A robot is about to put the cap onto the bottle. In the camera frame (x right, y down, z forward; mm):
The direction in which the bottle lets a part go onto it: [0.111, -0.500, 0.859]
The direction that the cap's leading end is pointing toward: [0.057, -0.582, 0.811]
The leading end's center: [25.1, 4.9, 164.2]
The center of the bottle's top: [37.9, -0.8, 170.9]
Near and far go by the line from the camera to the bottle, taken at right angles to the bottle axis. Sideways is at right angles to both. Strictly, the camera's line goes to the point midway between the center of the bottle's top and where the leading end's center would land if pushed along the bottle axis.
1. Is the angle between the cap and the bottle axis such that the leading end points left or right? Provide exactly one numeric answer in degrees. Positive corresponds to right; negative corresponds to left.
-2
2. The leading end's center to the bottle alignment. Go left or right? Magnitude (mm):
Right, 11.8 mm
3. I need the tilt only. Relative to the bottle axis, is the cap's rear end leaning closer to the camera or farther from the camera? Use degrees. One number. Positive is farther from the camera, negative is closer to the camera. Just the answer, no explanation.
6
